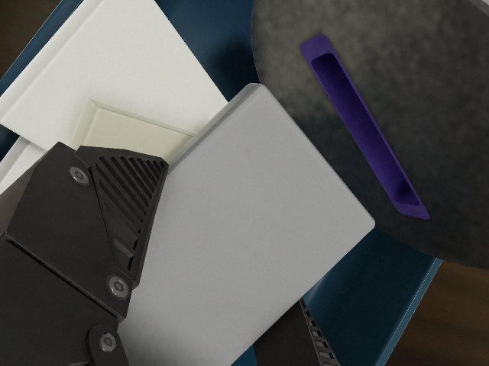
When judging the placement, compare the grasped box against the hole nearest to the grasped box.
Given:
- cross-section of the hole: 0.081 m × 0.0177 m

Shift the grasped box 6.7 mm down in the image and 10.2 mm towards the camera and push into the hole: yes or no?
No. That move goes the wrong way. Swing the grasped box's tail end 3 degrees up in the image and 12 degrees towards the camera, pivoting on its leading end. Twist it 5 degrees counterclockwise, as seen from its tail end. Move the grasped box 6.7 mm down in the image and 10.2 mm away from the camera. Then slide it straight in.
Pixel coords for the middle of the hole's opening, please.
[366, 135]
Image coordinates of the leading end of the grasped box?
[318, 156]
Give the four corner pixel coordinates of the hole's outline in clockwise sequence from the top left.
[309, 61], [331, 50], [422, 207], [393, 201]
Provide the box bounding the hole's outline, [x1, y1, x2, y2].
[309, 50, 422, 207]
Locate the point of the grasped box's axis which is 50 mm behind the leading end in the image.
[229, 242]
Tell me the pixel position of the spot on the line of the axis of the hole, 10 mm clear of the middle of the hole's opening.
[351, 149]
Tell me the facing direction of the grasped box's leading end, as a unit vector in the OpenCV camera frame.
[0.72, -0.69, 0.00]
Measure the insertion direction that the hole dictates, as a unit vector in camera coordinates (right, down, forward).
[0.75, -0.63, 0.20]
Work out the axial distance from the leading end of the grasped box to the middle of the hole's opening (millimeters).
27.8 mm
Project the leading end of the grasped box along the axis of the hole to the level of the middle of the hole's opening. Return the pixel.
[365, 115]
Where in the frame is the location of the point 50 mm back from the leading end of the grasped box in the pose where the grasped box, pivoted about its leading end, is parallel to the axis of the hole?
[224, 237]
